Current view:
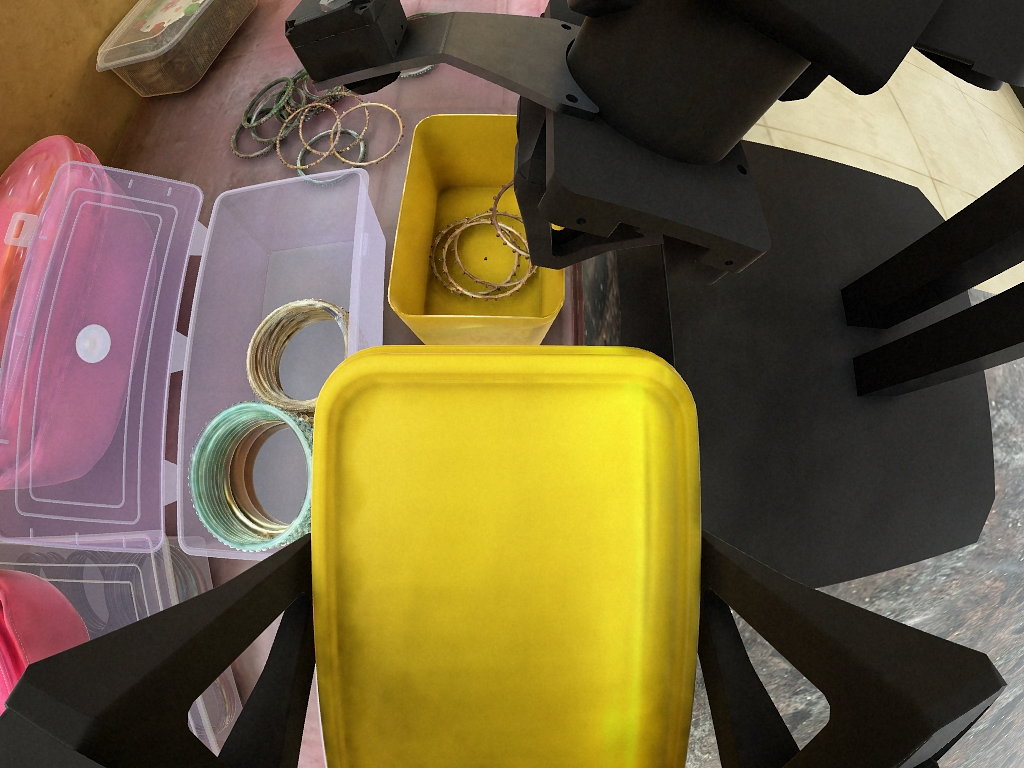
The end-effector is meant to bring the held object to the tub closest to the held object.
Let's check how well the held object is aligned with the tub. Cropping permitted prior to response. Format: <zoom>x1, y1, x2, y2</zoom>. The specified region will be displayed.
<zoom>210, 0, 750, 540</zoom>
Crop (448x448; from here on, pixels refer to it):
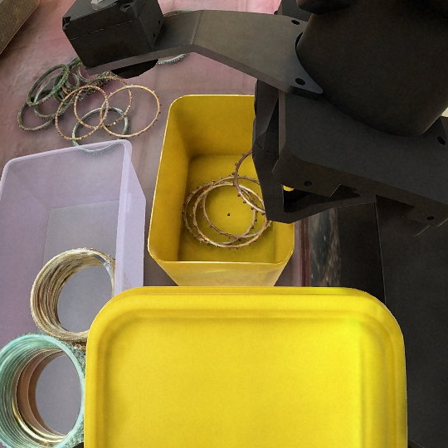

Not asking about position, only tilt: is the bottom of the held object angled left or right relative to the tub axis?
left

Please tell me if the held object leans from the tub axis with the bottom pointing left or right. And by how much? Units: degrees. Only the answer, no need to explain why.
left, 2.3°

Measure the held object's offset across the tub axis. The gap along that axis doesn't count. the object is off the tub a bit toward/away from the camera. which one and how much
toward, 8.5 mm

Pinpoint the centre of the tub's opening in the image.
(225, 168)

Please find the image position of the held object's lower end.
(280, 179)

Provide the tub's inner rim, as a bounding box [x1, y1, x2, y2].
[148, 96, 292, 265]

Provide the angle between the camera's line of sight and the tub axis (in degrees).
33.7°

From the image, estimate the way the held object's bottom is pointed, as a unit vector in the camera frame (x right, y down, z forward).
[-0.07, 0.29, 0.95]

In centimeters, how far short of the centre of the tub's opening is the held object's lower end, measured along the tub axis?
0.40 cm

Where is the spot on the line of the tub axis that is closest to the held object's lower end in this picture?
(224, 164)

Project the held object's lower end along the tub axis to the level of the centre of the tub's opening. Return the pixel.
(280, 182)

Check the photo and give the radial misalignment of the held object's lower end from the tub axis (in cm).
3.46 cm
